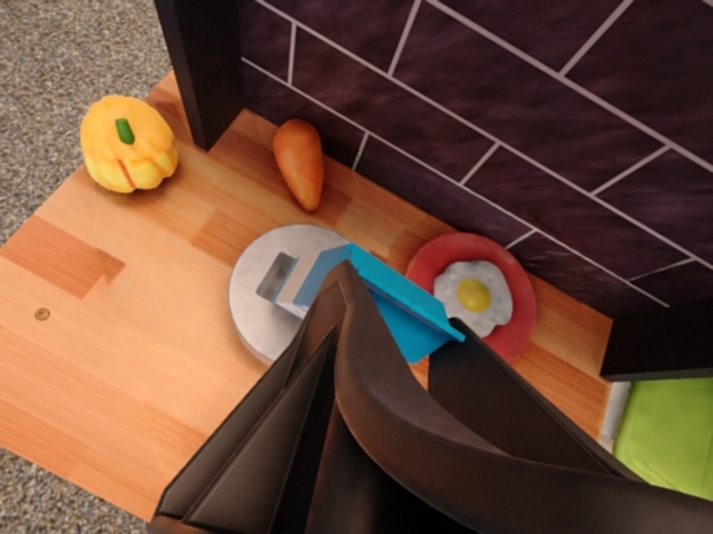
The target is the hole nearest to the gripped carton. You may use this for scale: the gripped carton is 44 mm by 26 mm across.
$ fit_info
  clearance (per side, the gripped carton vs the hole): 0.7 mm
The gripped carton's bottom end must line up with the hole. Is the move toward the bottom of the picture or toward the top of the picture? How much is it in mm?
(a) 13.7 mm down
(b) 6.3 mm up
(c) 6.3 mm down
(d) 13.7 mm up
b
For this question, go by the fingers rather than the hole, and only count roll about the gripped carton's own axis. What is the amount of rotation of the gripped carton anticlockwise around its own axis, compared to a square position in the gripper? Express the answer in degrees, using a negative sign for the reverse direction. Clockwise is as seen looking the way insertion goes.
-5
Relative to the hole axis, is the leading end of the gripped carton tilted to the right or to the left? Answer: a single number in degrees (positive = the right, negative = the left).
-11
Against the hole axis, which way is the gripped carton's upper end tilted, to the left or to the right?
right
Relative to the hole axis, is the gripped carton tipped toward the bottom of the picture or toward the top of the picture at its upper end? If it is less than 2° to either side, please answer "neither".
down
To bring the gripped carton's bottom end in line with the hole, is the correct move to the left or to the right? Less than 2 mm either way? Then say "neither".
left
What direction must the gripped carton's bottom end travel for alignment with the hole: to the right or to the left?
left
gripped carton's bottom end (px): [319, 300]
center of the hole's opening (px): [305, 291]
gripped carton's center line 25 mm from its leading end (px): [336, 301]
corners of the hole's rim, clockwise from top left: [280, 250], [353, 289], [330, 333], [254, 293]
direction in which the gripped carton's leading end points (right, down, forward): [-0.39, 0.05, 0.92]
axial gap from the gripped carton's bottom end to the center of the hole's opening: 8.5 mm
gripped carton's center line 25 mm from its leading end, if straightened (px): [326, 287]
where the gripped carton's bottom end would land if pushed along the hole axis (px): [317, 303]
